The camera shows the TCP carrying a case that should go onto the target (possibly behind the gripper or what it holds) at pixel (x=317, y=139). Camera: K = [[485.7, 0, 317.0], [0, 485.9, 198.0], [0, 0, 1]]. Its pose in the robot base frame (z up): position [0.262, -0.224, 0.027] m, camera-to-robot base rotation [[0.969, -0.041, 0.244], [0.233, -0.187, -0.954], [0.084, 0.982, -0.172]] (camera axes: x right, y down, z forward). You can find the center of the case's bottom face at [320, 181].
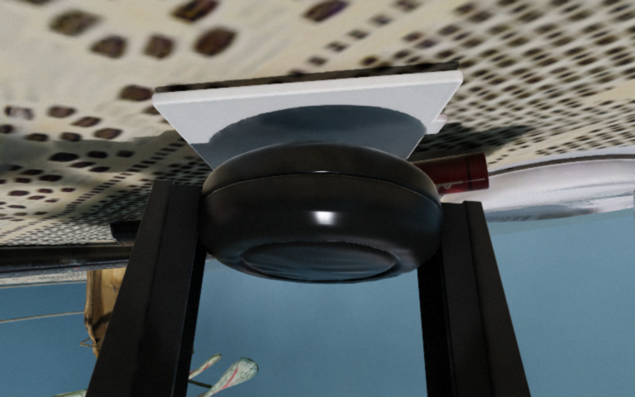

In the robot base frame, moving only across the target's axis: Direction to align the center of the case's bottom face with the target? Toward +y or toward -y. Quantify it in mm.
1 mm -y

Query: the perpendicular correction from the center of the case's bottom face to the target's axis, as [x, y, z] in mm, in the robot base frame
[0.5, -0.7, 0.0]

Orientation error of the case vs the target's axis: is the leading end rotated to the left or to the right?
Right

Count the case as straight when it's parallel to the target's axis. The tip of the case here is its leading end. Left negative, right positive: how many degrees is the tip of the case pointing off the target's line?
6°

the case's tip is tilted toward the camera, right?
no

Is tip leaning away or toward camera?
away
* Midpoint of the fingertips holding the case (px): [318, 192]
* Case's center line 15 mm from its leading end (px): [319, 233]
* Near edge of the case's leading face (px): [318, 134]
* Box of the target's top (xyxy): [148, 77, 485, 176]
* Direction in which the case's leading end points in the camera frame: [0.03, -0.93, 0.37]
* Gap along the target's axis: 12 mm
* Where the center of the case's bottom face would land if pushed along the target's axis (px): [316, 138]
